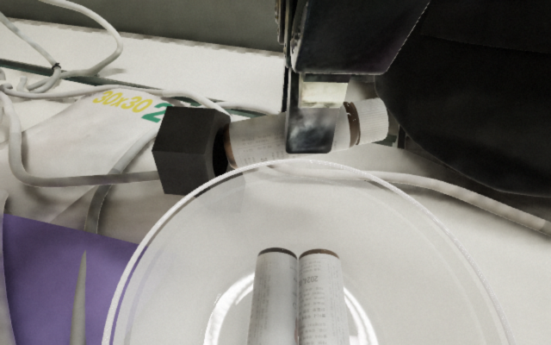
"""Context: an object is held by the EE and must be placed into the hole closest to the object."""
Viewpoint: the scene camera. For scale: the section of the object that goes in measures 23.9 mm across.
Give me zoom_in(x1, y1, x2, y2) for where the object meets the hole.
zoom_in(160, 50, 410, 300)
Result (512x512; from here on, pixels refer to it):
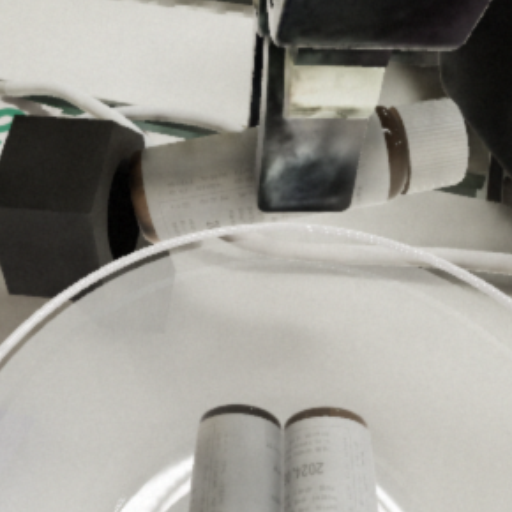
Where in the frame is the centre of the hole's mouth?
(126, 212)
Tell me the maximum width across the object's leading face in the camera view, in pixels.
94 px
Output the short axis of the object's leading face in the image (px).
19 px
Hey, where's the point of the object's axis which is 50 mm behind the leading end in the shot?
(339, 161)
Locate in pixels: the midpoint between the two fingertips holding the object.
(293, 173)
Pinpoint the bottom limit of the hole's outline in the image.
(123, 266)
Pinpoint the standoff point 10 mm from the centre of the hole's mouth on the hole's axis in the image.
(164, 215)
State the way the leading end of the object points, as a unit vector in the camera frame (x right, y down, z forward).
[-0.98, 0.18, 0.05]
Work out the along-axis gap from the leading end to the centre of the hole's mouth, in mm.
4 mm
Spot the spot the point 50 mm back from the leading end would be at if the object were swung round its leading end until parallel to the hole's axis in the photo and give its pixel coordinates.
(343, 212)
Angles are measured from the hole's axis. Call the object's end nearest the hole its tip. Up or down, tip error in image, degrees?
Down 14°
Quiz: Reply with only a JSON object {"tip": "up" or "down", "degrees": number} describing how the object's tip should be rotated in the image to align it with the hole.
{"tip": "up", "degrees": 14}
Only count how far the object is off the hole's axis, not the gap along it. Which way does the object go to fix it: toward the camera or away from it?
Away from the camera, 2 mm.
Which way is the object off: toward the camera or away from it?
Toward the camera, 2 mm.
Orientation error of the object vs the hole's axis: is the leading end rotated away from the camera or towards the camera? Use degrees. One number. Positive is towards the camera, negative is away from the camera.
+4
